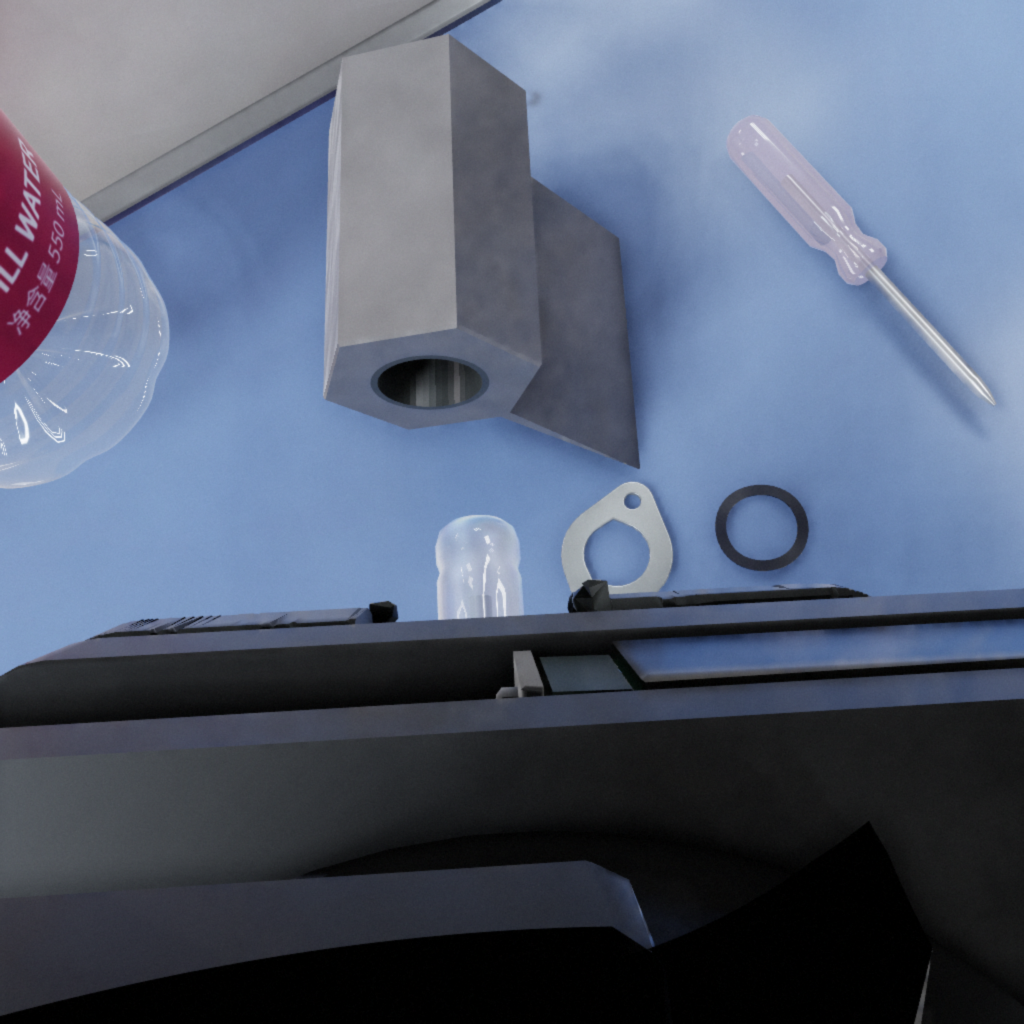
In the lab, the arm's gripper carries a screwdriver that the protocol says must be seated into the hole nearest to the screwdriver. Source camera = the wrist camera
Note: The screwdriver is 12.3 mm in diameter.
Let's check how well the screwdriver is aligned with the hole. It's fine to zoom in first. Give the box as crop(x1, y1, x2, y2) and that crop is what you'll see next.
crop(260, 230, 680, 650)
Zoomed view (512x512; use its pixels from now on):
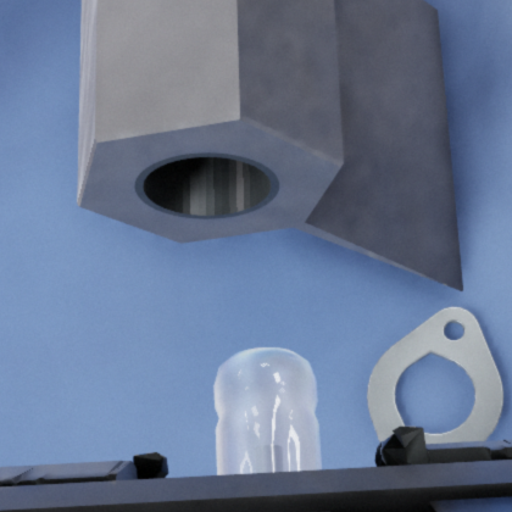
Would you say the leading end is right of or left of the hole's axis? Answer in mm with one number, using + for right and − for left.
6.6
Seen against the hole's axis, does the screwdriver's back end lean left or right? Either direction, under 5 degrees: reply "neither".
neither
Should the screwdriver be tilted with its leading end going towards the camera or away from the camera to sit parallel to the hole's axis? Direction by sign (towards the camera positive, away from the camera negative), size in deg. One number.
0.4
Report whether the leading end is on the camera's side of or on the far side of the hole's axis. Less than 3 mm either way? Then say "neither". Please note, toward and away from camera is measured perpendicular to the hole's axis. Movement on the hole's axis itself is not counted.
camera's side
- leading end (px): (263, 353)
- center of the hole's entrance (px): (207, 187)
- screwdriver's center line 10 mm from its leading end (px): (267, 432)
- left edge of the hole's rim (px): (143, 188)
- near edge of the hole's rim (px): (205, 157)
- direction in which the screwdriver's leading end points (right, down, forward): [-0.06, -0.94, 0.34]
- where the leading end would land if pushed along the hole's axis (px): (257, 160)
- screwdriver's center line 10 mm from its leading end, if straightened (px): (266, 432)
